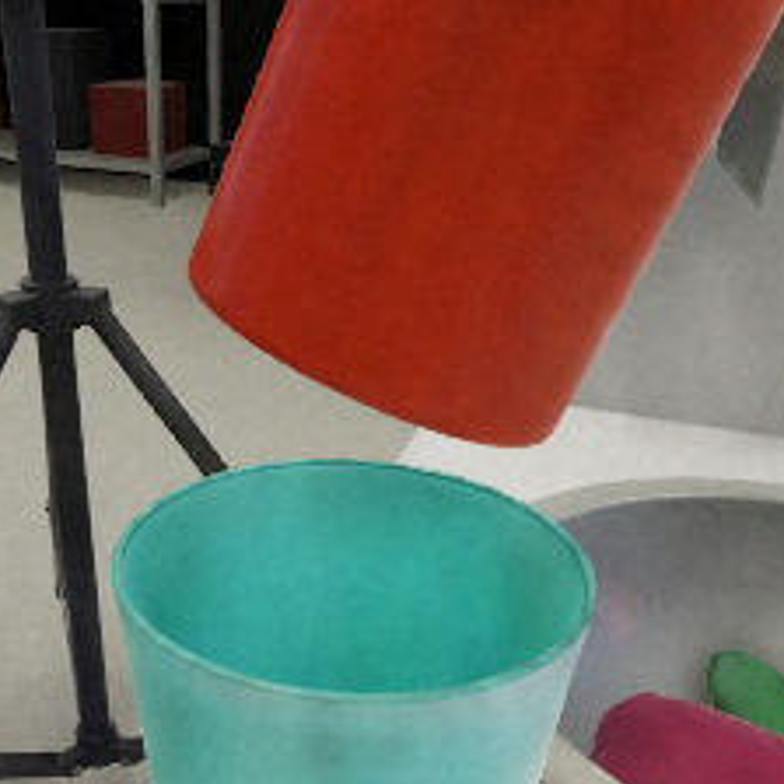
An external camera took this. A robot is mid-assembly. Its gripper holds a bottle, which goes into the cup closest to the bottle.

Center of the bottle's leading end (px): x=369, y=355
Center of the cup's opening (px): x=353, y=554
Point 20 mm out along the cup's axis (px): x=364, y=364
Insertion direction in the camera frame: [-0.04, 0.87, 0.49]
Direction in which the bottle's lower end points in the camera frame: [-0.40, 0.82, 0.41]
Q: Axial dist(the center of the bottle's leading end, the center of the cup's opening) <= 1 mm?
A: No
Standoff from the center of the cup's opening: 21.1 mm
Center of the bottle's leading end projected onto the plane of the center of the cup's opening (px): x=357, y=558
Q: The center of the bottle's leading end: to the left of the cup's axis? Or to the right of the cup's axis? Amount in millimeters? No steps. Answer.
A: Right, 0.4 mm
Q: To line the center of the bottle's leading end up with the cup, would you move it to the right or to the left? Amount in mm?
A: Left, 0.4 mm
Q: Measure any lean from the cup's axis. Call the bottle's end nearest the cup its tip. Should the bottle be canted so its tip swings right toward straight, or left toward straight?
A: Right
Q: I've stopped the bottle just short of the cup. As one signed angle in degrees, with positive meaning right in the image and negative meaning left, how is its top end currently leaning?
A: 21.1°
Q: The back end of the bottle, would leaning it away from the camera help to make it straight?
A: No
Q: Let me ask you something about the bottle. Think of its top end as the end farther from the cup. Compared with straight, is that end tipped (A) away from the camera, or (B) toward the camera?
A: A
